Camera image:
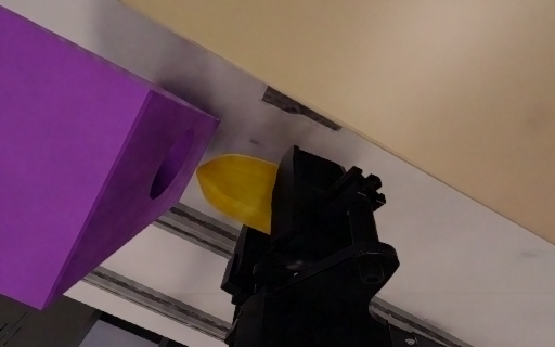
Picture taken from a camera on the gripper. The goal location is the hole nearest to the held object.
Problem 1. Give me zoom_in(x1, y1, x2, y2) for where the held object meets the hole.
zoom_in(70, 40, 300, 270)
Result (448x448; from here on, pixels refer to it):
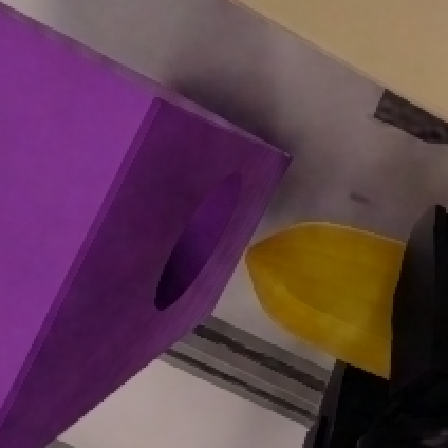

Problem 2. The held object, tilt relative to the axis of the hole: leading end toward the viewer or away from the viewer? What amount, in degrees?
Toward, 10°

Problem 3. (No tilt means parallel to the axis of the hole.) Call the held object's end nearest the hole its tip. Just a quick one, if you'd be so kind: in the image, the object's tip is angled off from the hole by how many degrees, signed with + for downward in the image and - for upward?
+7°

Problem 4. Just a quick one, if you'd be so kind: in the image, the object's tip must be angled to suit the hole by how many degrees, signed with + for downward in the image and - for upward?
-7°

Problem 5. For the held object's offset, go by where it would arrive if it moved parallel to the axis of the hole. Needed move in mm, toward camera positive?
-3.3 mm

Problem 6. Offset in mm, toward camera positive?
3.3 mm

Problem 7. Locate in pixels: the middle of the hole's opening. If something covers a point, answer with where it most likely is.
(201, 240)

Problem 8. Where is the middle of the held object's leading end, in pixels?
(246, 253)

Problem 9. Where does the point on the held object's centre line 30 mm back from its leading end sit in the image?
(369, 299)

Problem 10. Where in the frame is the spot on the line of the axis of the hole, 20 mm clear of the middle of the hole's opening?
(283, 282)

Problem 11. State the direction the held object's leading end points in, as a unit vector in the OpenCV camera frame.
[-0.88, -0.36, -0.32]

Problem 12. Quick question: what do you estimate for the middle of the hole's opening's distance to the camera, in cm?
12.3 cm

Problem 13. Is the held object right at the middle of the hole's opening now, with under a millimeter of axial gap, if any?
No

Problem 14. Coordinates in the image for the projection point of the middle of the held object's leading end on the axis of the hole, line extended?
(243, 262)

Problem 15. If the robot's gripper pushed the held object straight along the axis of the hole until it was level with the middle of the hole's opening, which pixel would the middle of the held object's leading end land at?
(203, 230)
